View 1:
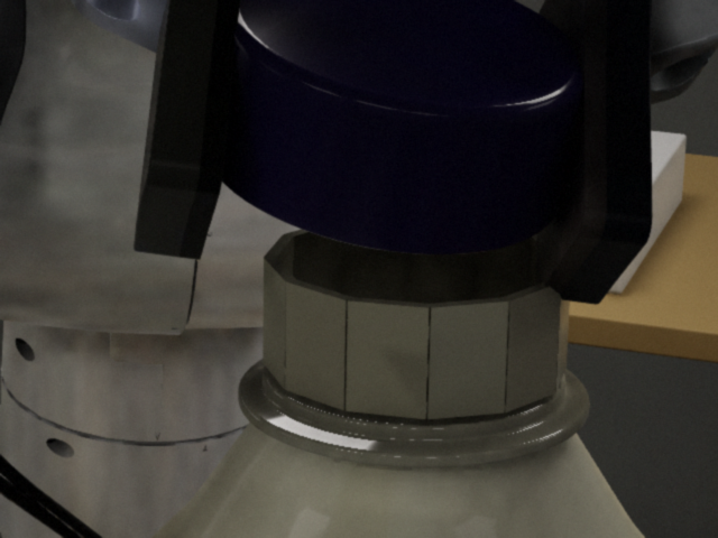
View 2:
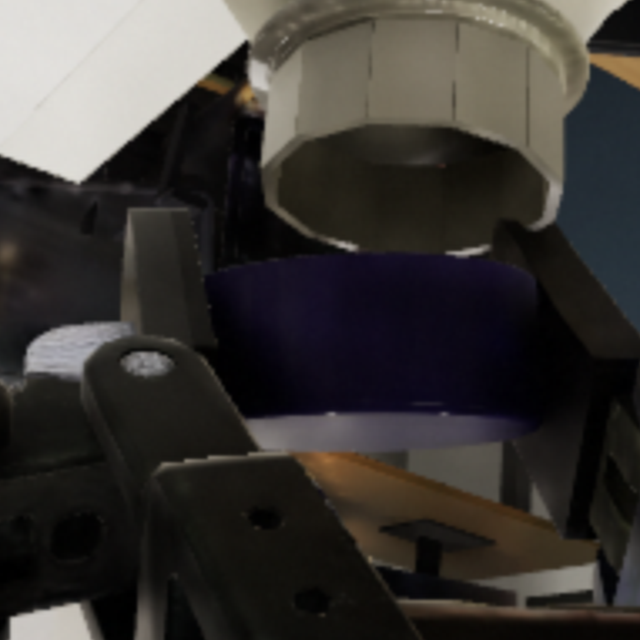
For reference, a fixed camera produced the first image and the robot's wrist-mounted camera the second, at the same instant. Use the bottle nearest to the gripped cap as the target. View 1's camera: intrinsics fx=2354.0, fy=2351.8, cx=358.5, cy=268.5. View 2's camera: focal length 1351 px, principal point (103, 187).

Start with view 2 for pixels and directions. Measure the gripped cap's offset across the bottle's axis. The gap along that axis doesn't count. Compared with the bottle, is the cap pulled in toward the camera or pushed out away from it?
Pushed out
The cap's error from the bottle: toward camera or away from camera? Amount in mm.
Away from camera, 3 mm.
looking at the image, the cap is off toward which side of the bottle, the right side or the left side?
the left side
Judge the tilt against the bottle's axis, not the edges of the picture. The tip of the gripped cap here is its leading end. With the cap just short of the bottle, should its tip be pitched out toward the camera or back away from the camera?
Back away from the camera
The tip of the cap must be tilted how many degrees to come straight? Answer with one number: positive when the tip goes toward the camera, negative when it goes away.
-12°
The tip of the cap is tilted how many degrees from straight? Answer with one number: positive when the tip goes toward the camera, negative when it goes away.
+12°
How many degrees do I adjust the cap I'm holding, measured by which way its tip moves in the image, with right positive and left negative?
6°
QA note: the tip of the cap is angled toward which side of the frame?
Left
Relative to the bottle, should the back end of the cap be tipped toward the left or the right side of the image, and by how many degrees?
Toward the left side, 6 degrees
